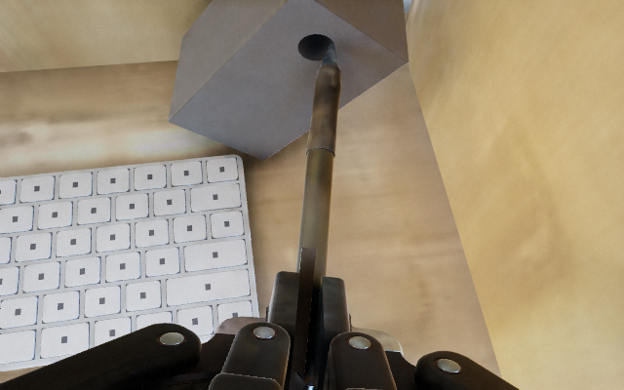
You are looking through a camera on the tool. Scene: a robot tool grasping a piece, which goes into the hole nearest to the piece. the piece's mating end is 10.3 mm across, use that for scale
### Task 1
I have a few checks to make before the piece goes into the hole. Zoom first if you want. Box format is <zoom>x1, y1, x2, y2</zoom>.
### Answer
<zoom>280, 0, 430, 150</zoom>
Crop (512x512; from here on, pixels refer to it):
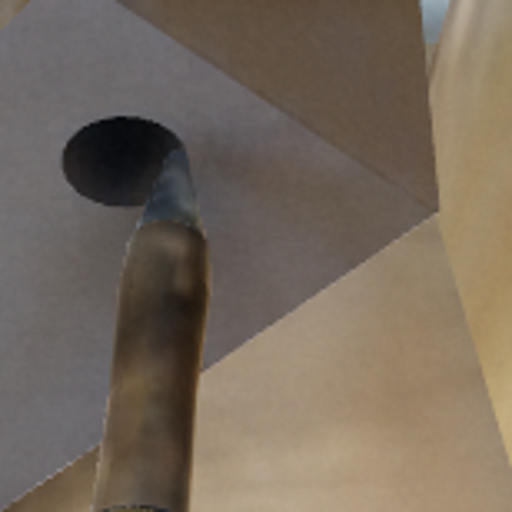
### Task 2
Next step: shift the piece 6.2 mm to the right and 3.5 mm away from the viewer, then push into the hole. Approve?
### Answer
Not yet. That move goes the wrong way. Tilt the piece's rear end 4° to the right and 2° toward the viewer, pivoting on its leading end. Move the piece 6.2 mm to the left and 3.5 mm away from the viewer. Then push it straight in.
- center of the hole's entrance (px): [125, 163]
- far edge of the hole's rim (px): [125, 208]
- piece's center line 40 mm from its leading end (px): [150, 449]
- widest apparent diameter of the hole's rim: 127 px
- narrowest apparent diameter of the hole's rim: 90 px
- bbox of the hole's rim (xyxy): [61, 116, 188, 207]
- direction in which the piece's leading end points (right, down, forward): [0.09, -0.91, 0.41]
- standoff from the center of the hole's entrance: 2.0 mm
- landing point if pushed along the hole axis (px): [177, 142]
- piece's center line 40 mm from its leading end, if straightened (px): [178, 442]
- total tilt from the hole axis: 5°
